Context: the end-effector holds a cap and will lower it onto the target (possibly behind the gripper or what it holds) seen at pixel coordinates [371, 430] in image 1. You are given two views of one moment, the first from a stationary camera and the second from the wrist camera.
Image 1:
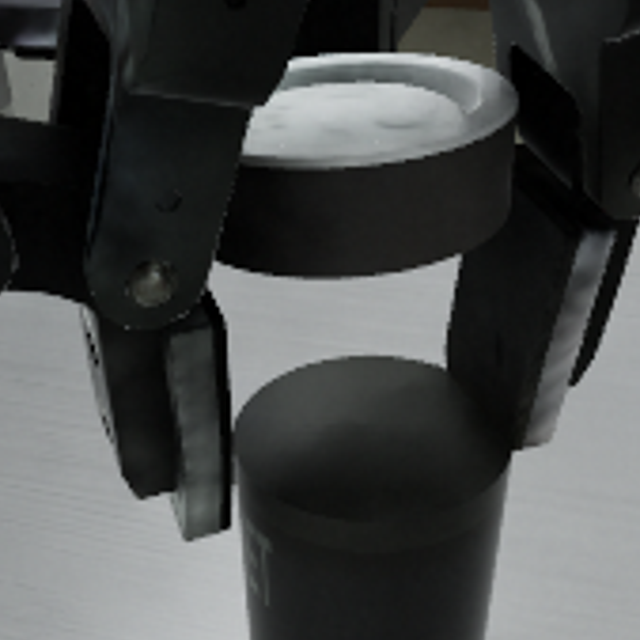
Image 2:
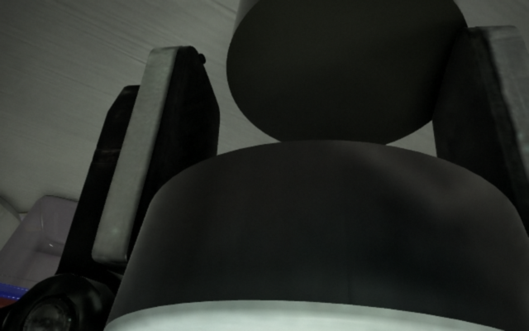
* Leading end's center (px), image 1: (341, 208)
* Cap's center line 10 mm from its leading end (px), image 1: (339, 125)
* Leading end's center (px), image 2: (319, 257)
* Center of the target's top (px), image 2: (341, 82)
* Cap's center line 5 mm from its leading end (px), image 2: (319, 301)
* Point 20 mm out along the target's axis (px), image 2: (345, 178)
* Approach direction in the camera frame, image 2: [0.09, -0.81, 0.57]
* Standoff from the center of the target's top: 33 mm
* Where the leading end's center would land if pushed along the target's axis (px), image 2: (319, 69)
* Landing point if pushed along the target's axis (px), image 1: (340, 424)
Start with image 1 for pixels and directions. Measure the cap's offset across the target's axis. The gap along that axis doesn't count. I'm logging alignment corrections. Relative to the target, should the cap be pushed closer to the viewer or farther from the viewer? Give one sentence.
It should be pushed closer to the viewer.
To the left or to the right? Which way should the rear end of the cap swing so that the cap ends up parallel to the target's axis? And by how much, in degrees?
Right, 2°
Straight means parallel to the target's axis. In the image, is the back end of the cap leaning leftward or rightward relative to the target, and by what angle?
Leftward, 2°
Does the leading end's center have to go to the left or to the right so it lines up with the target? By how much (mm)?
Right, 5 mm
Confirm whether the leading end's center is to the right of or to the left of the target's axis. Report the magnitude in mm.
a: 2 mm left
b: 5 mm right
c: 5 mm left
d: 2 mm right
c
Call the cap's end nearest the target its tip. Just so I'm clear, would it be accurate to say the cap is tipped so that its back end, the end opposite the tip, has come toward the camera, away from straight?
No
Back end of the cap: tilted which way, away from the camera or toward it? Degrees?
Away from the camera, 3°
